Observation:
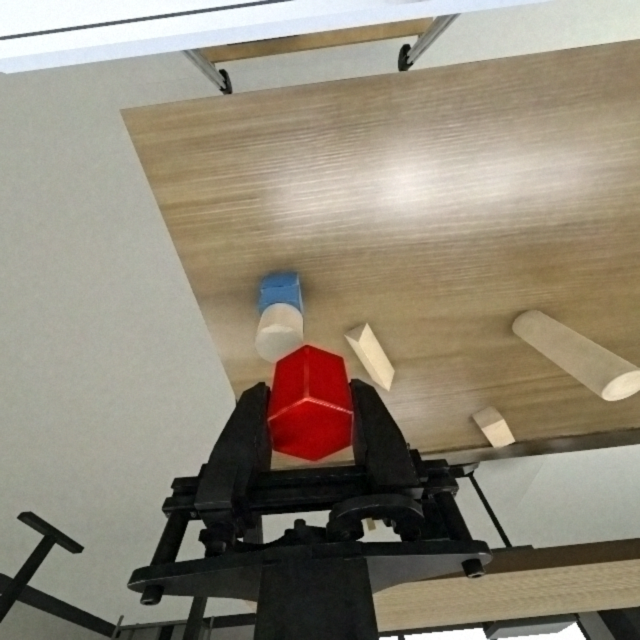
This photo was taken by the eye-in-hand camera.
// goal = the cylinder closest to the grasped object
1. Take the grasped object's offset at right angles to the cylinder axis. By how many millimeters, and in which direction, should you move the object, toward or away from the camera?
9 mm toward the camera

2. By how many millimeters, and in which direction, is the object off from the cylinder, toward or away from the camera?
9 mm away from the camera

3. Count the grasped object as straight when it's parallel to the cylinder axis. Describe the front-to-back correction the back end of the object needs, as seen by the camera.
Leaning away from the camera

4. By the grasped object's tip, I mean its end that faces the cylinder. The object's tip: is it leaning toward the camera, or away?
away

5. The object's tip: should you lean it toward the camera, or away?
toward

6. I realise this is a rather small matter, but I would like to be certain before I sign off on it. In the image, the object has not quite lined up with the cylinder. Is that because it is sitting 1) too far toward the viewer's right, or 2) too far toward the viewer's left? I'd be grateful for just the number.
1
